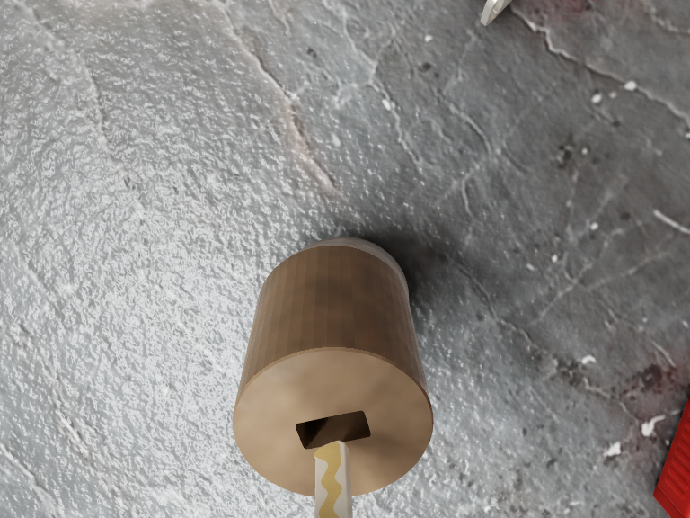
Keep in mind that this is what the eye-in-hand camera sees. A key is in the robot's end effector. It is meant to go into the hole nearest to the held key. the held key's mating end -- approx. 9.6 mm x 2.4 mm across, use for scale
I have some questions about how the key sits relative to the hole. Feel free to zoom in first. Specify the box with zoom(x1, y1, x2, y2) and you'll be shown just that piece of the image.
zoom(210, 348, 380, 518)
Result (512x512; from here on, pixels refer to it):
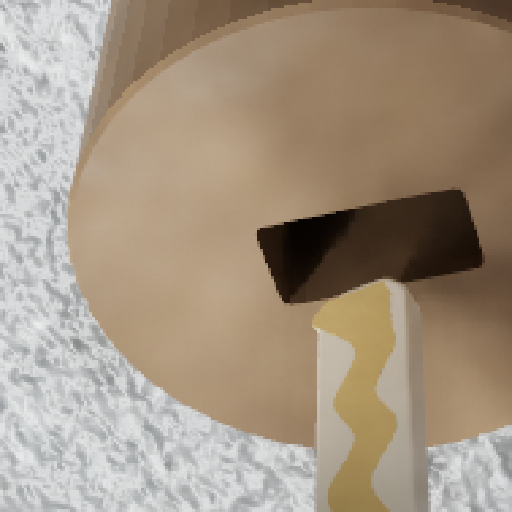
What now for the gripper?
Roll the key 12 degrees clockwise, as seen from its back end. Then slide it straight in.
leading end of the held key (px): [365, 295]
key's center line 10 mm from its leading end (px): [367, 412]
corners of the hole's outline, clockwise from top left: [252, 228], [462, 185], [487, 267], [283, 307]
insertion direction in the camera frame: [-0.02, -0.47, 0.88]
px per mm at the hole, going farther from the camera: 10.4
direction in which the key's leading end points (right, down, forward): [-0.03, -0.47, 0.88]
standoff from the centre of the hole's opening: 5 mm
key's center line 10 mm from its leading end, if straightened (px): [365, 413]
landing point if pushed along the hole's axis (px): [365, 247]
